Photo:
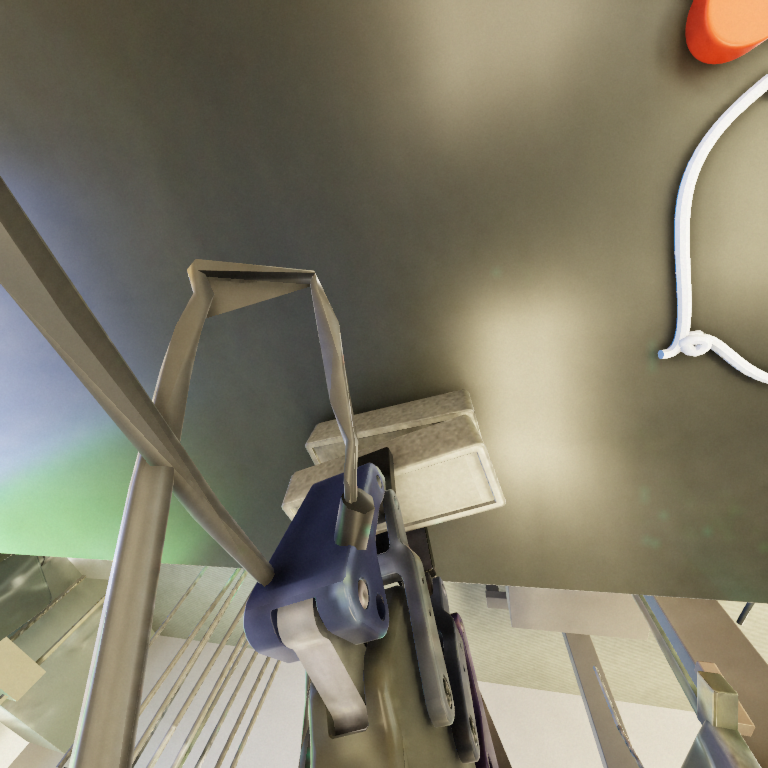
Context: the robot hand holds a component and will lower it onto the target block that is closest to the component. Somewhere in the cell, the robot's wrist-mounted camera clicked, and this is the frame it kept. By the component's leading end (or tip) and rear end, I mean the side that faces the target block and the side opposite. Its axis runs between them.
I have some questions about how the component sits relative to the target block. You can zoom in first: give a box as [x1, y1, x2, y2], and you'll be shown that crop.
[240, 290, 540, 590]
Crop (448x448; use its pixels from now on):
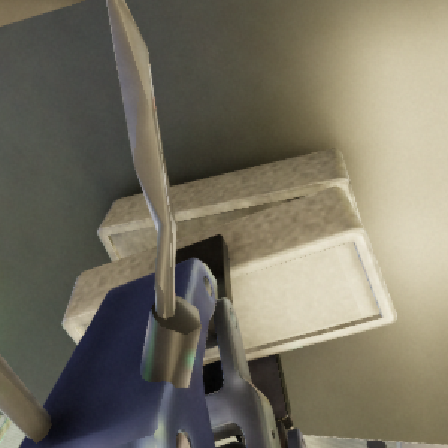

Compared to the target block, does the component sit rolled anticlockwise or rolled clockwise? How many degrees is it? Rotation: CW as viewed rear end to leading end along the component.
4 deg anticlockwise

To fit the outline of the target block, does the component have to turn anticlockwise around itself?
no

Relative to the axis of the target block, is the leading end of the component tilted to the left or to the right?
left

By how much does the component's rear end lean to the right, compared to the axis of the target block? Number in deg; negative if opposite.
8

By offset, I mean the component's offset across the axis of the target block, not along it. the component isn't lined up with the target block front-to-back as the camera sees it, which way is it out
back, away from the camera

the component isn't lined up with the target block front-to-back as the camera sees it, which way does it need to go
forward, toward the camera

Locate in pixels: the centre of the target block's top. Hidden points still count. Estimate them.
(226, 248)

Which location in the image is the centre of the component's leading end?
(221, 268)

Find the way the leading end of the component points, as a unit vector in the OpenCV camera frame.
[0.05, -0.41, 0.91]

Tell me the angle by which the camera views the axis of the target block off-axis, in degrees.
39
